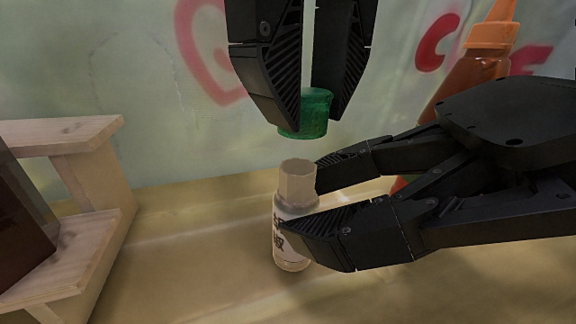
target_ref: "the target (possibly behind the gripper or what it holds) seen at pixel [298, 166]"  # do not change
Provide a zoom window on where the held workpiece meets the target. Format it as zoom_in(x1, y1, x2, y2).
zoom_in(230, 30, 380, 180)
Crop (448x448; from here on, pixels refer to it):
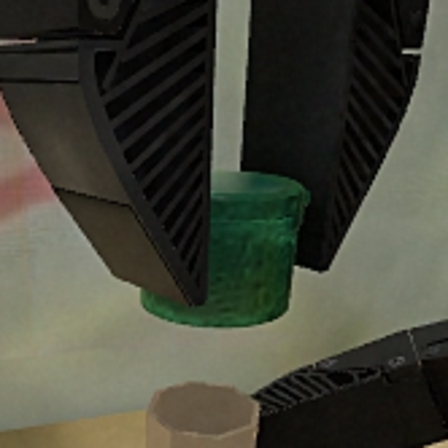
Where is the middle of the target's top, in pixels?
x=204, y=407
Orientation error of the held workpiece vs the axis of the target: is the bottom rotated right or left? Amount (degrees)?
Right, 1°
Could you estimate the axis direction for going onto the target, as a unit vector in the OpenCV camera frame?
[-0.03, 0.87, 0.49]
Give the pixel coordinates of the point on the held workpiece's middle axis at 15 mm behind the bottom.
x=217, y=235
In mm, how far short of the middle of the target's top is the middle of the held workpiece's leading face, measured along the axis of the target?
25 mm
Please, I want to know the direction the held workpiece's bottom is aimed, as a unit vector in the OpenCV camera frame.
[-0.02, 0.88, 0.47]
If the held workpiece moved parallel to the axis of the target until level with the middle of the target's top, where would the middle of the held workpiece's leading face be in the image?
x=207, y=399
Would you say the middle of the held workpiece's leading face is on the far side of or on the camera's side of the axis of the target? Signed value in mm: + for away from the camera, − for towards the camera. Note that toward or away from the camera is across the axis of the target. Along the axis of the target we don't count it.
4
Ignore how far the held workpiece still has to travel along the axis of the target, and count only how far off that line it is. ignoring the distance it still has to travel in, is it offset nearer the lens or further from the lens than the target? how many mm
further from the lens, 4 mm
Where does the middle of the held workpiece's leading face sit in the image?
x=213, y=302
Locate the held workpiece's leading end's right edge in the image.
x=288, y=305
